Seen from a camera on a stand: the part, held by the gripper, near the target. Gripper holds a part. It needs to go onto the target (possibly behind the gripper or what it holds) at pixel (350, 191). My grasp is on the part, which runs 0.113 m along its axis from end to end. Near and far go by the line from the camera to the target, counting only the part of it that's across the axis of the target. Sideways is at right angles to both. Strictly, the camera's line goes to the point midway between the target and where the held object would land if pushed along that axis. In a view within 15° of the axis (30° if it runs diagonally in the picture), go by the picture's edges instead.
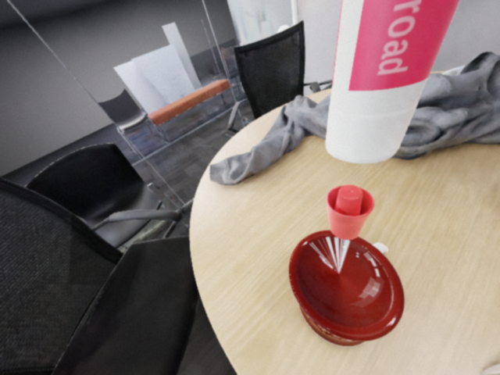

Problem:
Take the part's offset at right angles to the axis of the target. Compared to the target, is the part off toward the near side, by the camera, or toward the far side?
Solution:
Toward the near side, 7.0 mm.
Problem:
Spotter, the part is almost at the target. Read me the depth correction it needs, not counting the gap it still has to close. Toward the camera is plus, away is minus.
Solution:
-7.0 mm
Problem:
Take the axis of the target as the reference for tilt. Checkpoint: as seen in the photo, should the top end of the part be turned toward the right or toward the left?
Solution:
left
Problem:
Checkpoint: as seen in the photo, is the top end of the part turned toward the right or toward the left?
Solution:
right
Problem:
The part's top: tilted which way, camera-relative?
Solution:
Away from the camera.
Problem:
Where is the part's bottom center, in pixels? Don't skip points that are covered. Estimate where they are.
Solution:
(358, 146)
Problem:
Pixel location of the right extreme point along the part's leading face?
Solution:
(397, 149)
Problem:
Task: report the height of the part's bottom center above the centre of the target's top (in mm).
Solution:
27.3 mm
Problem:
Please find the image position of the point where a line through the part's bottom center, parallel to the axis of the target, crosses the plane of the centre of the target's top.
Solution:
(348, 203)
